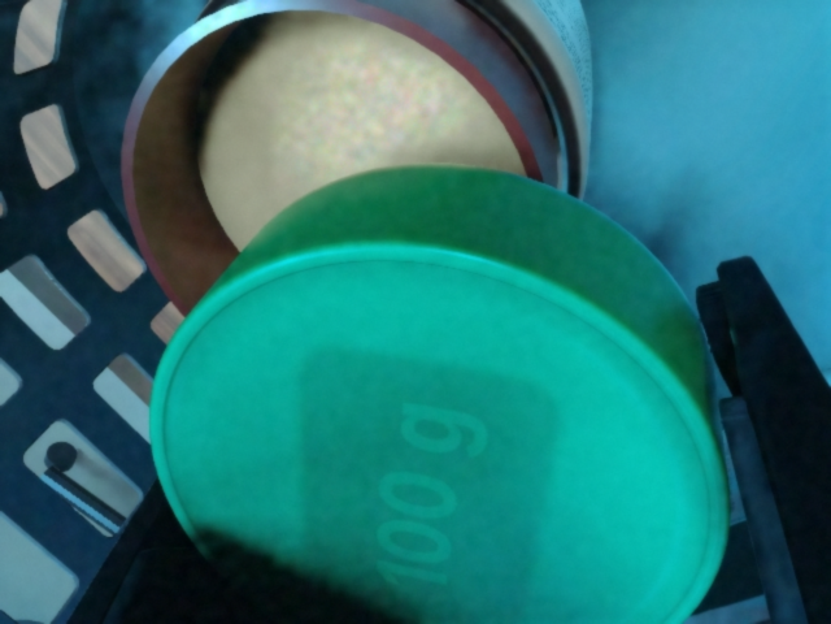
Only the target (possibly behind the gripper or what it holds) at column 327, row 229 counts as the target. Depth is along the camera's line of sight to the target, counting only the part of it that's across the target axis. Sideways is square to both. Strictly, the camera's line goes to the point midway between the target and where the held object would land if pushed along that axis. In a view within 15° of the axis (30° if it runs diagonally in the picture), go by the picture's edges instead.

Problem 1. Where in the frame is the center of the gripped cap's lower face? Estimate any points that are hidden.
(449, 401)
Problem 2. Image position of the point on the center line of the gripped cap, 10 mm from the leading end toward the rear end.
(434, 450)
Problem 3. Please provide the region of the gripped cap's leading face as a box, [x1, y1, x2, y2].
[217, 162, 715, 576]
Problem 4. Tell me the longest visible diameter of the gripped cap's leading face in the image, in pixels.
507
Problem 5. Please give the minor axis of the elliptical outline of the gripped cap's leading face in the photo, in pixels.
402
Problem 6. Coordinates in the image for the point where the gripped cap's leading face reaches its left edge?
(222, 296)
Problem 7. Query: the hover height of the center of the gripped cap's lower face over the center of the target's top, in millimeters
7.9
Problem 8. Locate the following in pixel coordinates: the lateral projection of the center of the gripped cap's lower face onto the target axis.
(307, 257)
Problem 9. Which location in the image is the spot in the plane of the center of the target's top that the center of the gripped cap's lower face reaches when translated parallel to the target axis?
(459, 367)
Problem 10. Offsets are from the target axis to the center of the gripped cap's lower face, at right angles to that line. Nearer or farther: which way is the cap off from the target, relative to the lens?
Farther
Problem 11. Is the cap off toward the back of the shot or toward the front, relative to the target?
Toward the back
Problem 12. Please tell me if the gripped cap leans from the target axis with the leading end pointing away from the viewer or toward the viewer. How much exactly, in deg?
2 degrees away
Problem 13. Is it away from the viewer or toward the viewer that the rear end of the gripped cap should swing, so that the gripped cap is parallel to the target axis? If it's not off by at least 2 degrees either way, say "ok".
ok
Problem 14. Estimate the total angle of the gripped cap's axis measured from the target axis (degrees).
2
